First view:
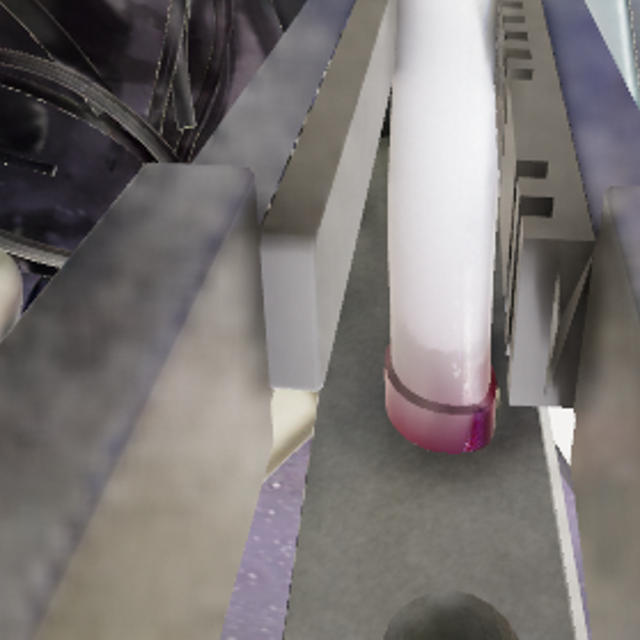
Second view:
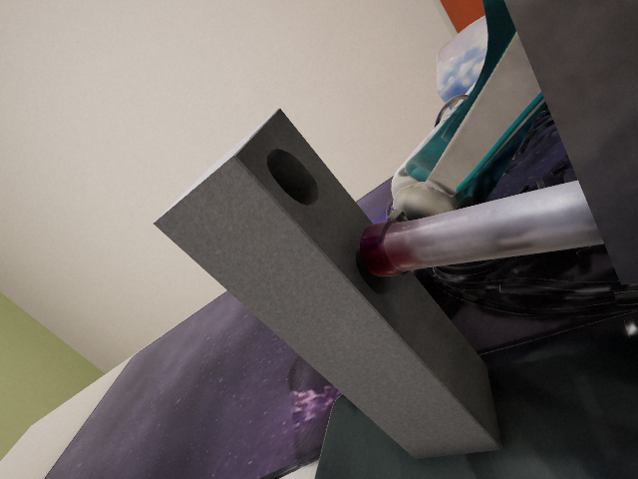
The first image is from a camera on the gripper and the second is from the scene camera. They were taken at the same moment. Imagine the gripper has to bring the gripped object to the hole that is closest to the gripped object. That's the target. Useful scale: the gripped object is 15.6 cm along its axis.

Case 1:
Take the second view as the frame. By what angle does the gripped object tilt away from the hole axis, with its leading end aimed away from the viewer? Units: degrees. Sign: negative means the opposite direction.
+8
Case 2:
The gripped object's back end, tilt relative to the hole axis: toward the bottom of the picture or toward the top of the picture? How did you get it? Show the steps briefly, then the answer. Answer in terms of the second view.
Leading end at [376, 250]
30 mm back along its center line: [496, 230]
If it were straight, that would be at [487, 197]
The difference has a component of 33.4 px toward the bottom of the picture
At about 4.6 px/mm, that's 33.4 / 4.6 = 7.3 mm
Its back end leans asin(7.3 / 30) = 14° that way, so its leading end points toward the top of the picture
Answer: Down
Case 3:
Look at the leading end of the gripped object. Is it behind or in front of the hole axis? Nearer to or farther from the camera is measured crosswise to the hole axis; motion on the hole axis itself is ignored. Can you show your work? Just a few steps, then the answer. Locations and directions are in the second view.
The second view: leading end at [376, 250], hole at [374, 270]
The first view: leading end at [439, 410], hole at [444, 400]
Let g be the gap along the axis, d the offset away from the second view's camera, and s the offset downward in the second view
s ≈ -4.5 mm
In the second view it looks 2.7 mm out along the axis: 0.91 g + 0.42 d + 0.01 s = 2.7
In the first view it looks -1.1 mm across the axis (right is positive): -0.71 d + 0.71 s = -1.1
Solving: g = 4.4 mm, d = -3.0 mm
Answer: In front
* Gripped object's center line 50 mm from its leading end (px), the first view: [455, 54]
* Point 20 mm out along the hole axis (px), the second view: [440, 240]
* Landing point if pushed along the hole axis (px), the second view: [363, 257]
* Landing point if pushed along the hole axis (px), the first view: [446, 432]
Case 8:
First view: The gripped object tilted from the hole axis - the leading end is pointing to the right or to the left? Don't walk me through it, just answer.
Left
